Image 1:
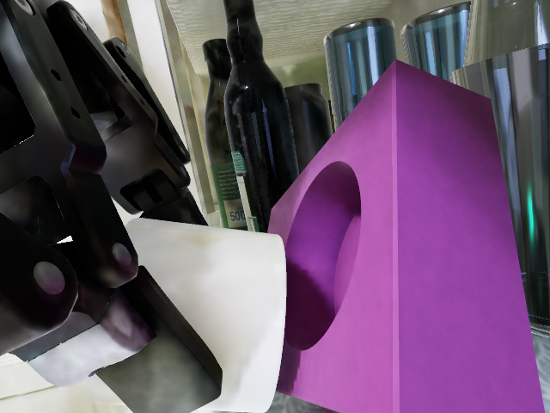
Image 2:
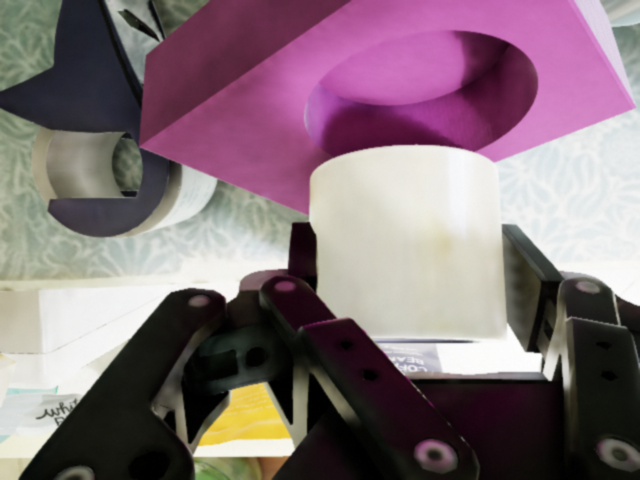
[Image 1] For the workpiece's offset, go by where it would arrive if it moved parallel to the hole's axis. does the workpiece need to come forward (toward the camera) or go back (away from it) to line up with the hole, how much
forward, 13.5 mm
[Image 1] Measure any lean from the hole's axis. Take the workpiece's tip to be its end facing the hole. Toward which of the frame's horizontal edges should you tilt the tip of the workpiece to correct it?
Toward the bottom edge
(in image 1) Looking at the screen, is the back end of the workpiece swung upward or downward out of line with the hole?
downward
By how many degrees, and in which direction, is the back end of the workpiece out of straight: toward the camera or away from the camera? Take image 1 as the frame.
8°, away from the camera
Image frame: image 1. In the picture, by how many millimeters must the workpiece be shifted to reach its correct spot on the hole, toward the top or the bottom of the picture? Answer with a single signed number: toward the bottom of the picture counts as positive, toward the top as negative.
-24.1 mm
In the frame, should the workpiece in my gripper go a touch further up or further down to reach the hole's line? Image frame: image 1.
up
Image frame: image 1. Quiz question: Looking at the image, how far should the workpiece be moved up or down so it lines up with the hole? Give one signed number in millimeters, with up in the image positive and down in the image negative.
+24.1 mm
